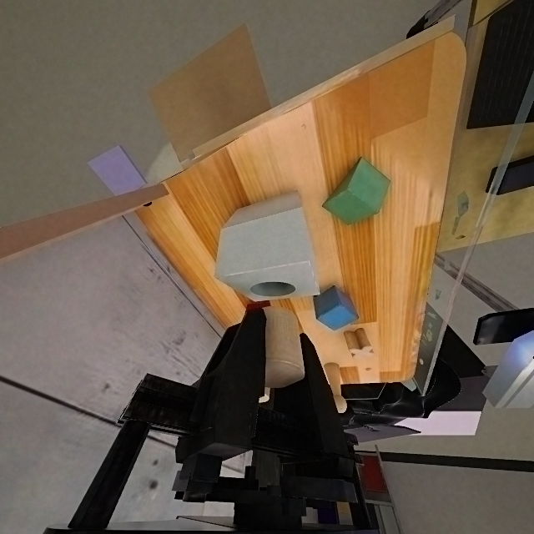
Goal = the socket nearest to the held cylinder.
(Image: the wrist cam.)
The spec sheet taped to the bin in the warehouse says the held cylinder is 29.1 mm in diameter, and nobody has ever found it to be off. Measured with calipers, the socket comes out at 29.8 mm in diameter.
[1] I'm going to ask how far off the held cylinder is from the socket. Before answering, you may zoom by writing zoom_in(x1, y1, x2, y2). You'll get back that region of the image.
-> zoom_in(190, 270, 350, 430)
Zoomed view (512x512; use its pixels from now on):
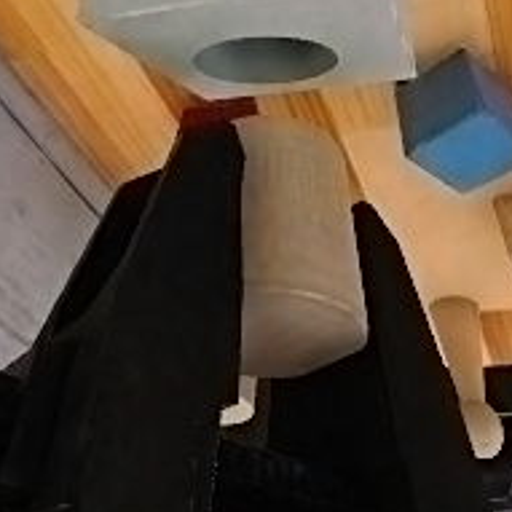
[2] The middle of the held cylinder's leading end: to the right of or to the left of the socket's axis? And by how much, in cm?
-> left, 0.01 cm
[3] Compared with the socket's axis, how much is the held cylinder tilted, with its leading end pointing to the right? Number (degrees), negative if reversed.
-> +1
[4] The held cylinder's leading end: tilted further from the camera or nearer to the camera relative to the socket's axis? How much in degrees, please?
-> further, 28°
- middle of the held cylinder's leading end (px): (266,164)
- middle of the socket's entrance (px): (265,63)
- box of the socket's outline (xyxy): [192, 36, 338, 84]
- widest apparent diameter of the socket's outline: 145 px
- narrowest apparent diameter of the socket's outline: 48 px
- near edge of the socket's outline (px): (264,36)
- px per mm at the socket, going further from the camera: 1.6
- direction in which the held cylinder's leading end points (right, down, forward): [0.03, -0.58, 0.81]
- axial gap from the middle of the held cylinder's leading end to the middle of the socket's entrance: 2.02 cm
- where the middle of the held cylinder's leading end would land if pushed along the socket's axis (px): (264,63)
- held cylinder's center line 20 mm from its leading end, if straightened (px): (269,284)
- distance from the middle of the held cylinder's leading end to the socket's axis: 0.02 cm
